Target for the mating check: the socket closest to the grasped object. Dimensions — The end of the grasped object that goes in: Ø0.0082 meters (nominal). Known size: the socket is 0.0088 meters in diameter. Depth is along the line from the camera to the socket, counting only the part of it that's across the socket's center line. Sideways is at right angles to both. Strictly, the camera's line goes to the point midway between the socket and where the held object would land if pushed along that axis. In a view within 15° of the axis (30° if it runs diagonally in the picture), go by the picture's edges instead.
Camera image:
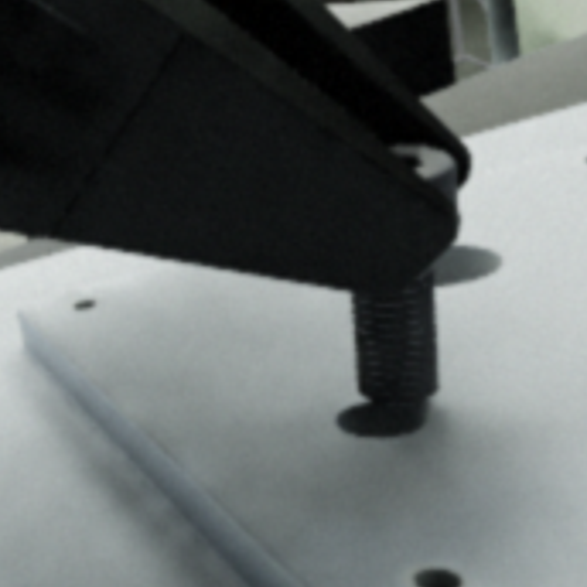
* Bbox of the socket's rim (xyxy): [336, 401, 425, 436]
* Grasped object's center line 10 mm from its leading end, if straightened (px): (385, 310)
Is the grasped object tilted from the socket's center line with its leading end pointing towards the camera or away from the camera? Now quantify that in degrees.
4° away
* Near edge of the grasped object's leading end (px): (400, 407)
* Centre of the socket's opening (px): (380, 418)
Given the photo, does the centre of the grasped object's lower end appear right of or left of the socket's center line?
Right
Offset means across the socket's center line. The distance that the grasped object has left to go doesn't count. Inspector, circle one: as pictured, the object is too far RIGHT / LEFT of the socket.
Right
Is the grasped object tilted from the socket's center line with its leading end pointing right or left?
Left
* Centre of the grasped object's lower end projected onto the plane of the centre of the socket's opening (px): (399, 403)
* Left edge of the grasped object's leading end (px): (356, 388)
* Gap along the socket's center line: 1.9 mm
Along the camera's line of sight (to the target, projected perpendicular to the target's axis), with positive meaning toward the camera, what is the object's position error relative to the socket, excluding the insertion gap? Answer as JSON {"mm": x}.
{"mm": -3.6}
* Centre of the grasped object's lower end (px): (397, 388)
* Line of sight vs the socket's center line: 63°
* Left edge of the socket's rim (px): (336, 420)
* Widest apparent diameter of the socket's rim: 88 px
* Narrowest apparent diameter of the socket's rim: 36 px
